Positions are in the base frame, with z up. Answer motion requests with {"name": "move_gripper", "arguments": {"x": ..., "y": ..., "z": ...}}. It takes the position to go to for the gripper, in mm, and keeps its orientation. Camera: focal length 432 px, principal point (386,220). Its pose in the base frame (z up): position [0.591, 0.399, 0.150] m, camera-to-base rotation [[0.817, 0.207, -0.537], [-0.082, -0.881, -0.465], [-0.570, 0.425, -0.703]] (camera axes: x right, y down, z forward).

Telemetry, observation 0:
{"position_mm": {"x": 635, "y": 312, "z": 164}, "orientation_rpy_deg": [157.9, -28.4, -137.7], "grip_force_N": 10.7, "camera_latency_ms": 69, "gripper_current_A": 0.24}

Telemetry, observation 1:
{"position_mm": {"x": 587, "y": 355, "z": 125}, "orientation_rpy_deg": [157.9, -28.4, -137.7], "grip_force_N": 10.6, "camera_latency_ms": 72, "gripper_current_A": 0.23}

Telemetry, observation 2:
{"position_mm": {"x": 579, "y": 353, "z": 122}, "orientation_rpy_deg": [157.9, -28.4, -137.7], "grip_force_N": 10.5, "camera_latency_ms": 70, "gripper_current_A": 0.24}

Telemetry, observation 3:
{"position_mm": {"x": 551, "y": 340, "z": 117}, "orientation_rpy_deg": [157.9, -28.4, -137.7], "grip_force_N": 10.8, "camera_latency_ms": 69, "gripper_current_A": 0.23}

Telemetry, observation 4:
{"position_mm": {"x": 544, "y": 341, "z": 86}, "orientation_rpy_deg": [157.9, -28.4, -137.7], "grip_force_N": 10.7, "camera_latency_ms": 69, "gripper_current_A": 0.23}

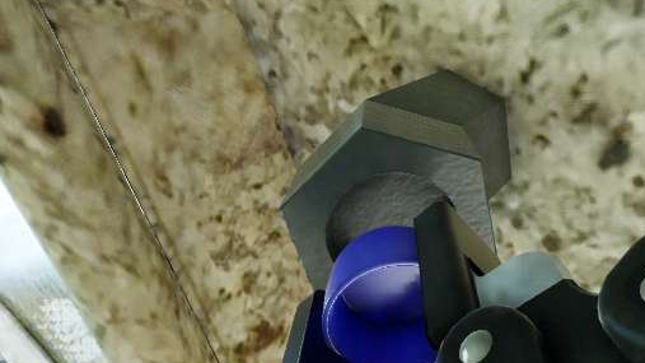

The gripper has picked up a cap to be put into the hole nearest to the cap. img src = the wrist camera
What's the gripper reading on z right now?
86
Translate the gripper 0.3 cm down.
{"name": "move_gripper", "arguments": {"x": 544, "y": 341, "z": 83}}
